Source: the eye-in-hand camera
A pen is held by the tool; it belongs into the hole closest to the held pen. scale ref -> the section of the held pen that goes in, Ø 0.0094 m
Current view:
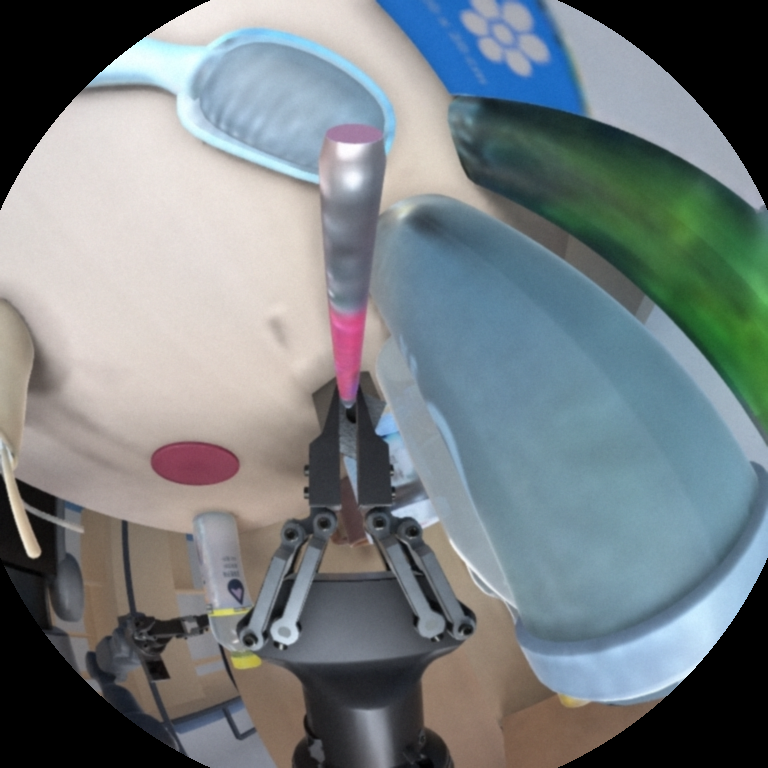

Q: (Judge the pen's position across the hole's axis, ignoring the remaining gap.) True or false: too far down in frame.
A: False

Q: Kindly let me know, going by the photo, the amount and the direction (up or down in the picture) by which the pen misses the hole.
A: Up, 3.9 mm

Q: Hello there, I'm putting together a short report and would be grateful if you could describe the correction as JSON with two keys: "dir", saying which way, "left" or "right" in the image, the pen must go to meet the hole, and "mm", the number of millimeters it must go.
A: {"dir": "right", "mm": 4.9}

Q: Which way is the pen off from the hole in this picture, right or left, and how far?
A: Left, 4.9 mm

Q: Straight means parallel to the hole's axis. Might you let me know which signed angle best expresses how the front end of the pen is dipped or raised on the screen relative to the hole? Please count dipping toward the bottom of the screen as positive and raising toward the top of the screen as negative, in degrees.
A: +9°

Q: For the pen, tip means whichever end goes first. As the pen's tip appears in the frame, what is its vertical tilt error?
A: Tip tilted down
